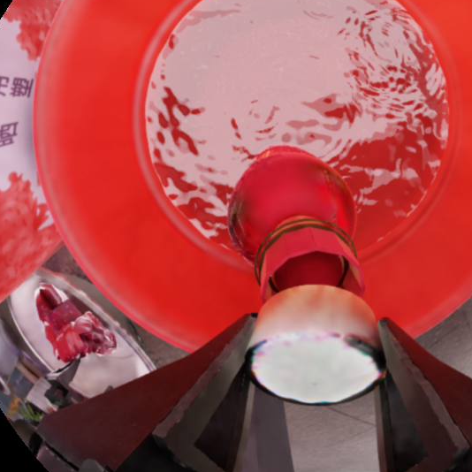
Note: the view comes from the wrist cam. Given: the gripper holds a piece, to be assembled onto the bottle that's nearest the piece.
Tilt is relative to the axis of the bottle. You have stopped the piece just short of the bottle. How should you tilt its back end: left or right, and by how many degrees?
Right, 12°
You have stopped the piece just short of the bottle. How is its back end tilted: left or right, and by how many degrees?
Left, 12°
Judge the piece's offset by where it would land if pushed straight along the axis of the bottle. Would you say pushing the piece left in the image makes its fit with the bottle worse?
Yes
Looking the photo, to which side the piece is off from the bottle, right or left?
Left
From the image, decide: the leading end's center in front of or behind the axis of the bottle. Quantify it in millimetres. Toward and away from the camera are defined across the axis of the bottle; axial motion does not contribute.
12 mm behind
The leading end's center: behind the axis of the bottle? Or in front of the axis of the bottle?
behind
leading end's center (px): (316, 329)
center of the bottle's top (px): (315, 294)
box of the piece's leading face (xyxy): [257, 283, 375, 362]
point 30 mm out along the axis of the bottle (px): (333, 355)
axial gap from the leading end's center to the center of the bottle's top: 7 mm
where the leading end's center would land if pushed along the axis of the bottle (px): (313, 318)
